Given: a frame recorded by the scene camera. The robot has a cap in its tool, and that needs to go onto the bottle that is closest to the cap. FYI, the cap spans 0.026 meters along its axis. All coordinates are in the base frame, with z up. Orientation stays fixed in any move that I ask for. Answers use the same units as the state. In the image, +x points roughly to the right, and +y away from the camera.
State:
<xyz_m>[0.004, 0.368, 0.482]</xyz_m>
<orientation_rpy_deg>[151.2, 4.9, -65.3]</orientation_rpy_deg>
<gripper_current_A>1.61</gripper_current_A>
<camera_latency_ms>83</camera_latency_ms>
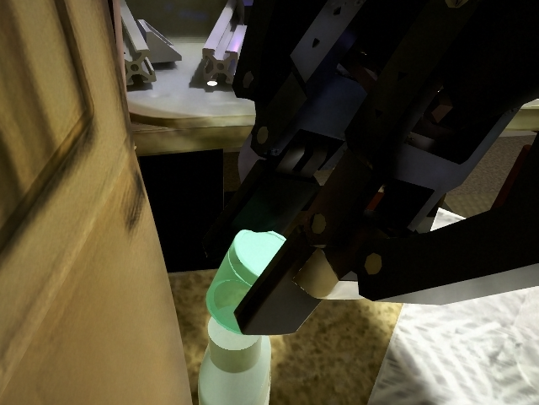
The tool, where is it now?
[0.004, 0.368, 0.482]
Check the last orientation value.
[151.2, 4.9, -65.3]
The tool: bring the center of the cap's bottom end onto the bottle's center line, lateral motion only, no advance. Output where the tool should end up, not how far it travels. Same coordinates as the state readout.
[0.003, 0.364, 0.482]
